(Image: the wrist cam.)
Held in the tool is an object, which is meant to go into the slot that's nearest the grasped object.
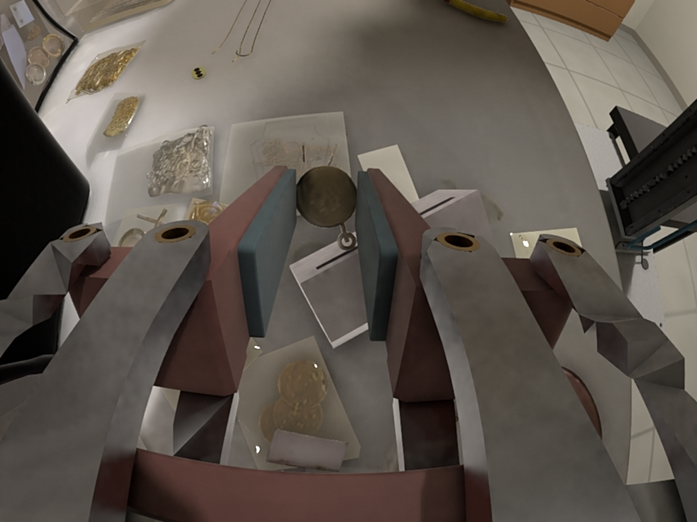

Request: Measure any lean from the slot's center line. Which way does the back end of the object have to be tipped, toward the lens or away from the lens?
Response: Away from the lens
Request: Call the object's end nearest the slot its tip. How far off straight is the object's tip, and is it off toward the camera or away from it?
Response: 9°, away from the camera
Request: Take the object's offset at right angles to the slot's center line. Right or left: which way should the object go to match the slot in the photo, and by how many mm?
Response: Left, 2.5 mm
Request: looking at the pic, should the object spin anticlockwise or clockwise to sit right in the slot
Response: anticlockwise
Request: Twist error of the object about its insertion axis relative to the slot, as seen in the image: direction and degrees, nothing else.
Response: clockwise 20°
